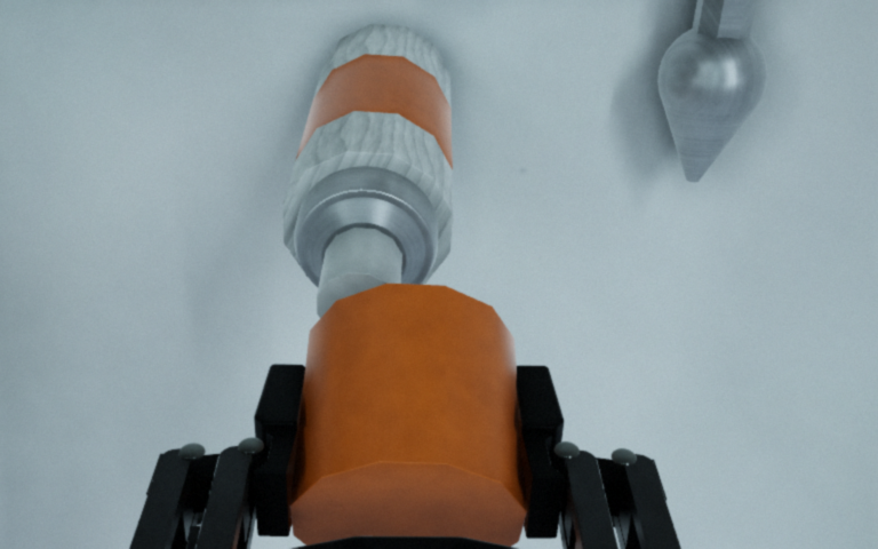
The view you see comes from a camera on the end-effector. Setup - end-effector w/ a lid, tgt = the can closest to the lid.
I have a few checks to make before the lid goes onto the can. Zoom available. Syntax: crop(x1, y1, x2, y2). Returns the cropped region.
crop(160, 69, 640, 549)
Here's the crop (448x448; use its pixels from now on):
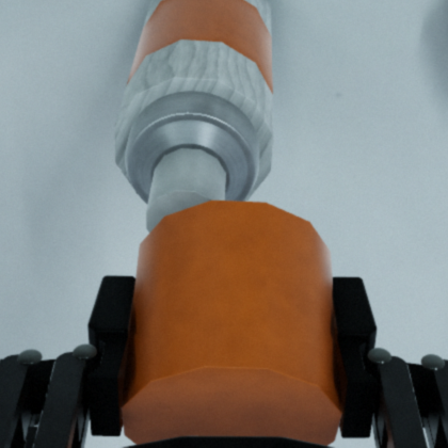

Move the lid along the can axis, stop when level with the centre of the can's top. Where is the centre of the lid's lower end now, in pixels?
[235, 230]

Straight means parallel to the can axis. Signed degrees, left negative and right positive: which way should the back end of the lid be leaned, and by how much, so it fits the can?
-2°

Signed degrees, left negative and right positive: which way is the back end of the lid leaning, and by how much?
+2°

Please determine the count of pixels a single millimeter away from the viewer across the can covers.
3.5

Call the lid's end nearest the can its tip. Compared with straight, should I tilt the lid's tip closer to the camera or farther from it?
Farther from the camera.

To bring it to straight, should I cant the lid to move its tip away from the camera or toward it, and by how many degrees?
Tip away from the camera, 14°

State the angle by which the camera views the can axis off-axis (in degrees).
35°

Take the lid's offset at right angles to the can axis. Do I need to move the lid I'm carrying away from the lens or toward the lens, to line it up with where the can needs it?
I need to move it toward the lens.

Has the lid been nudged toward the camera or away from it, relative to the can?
Away from it

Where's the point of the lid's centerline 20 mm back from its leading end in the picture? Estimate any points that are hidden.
[233, 338]

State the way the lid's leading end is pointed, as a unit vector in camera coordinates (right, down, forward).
[0.00, -0.74, 0.68]

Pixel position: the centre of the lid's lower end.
[234, 262]

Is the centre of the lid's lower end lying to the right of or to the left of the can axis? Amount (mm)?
Right, 12.2 mm

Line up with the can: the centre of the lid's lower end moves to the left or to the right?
Left

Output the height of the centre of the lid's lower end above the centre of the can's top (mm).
12.3 mm

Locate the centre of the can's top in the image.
[184, 223]

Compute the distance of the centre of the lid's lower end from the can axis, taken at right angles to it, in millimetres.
12.2 mm
